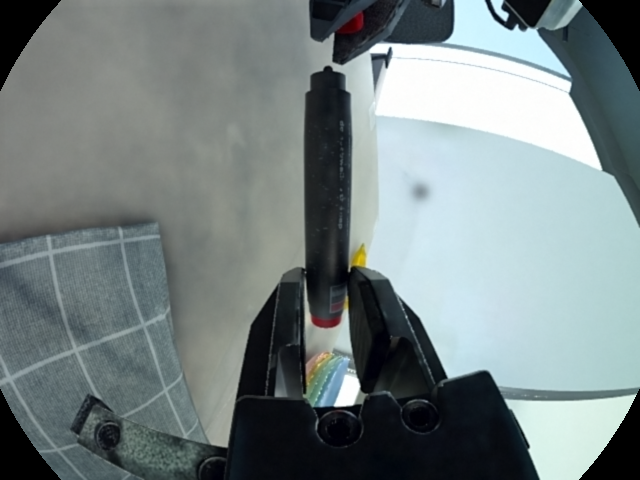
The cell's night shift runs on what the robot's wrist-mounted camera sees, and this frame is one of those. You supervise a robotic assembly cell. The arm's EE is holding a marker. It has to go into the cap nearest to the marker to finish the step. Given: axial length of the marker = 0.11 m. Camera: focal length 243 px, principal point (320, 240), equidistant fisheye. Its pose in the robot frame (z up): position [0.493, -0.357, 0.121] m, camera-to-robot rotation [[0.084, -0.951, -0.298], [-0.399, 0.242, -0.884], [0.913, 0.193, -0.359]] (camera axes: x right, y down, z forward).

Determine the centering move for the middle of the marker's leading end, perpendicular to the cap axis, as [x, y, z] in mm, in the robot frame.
[0.0, -4.3, 1.9]

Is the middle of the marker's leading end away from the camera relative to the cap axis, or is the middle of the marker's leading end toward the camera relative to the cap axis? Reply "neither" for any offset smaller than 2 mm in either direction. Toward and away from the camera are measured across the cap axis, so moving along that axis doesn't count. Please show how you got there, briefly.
Leading end at (328, 65), cap at (341, 23)
Gap along the axis ≈ 24.2 mm
Pushed straight in, it lands at (333, 18)
Its miss has a component of 3.8 px toward the camera
Scale that way ≈ 1.18 px/mm
Offset = 3.8 / 1.18 = 3.2 mm
Answer: Toward

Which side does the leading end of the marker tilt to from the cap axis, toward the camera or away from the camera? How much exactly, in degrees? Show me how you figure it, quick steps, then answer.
If it were straight, the marker would be seen about 66° from end-on
It's seen about 66° from end-on
Its back end leans 66 - 66 = 0°
Answer: 0 degrees

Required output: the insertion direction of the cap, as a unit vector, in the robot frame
[1.00, 0.00, 0.01]

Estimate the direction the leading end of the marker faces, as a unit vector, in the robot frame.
[1.00, 0.03, -0.08]
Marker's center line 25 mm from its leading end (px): (328, 124)
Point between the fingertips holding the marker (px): (325, 275)
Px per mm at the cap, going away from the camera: 1.2
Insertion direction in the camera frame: [0.09, -0.95, -0.30]
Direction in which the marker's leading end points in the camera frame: [0.00, -0.96, -0.29]
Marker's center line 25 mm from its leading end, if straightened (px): (322, 124)
